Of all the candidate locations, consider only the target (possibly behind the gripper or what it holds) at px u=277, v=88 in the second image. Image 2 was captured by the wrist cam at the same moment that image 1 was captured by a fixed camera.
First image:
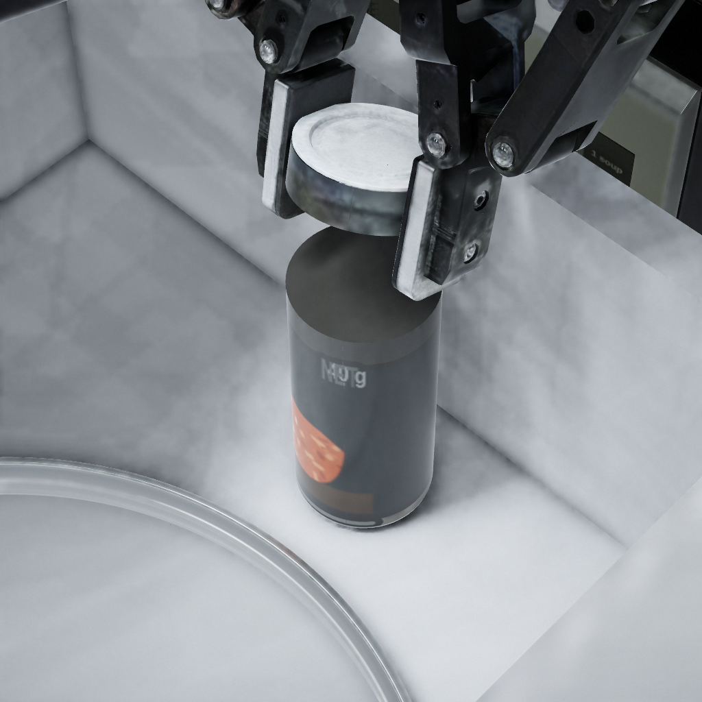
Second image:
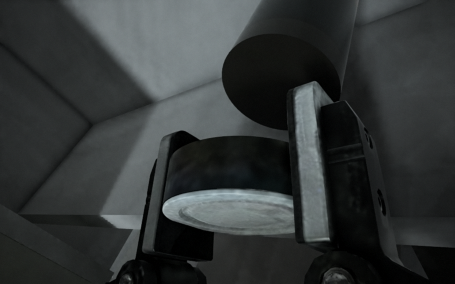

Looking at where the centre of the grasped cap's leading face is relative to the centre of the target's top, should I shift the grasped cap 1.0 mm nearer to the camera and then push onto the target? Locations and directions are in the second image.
Not yet. Tilt the grasped cap's rear end 18° to the left and 9° nearer to the camera, pivoting on its leading end. Then make that move, and push it straight on.
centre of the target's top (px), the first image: (364, 280)
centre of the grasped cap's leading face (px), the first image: (368, 190)
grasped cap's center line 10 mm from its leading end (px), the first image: (374, 154)
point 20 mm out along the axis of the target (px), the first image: (364, 229)
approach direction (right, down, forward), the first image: [0.00, 0.60, 0.80]
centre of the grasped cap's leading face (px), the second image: (244, 171)
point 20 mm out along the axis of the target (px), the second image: (260, 131)
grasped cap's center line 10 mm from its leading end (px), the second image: (242, 207)
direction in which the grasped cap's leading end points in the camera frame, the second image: [0.06, -0.89, 0.46]
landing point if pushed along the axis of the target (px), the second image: (275, 90)
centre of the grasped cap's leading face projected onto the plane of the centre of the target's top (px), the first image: (368, 280)
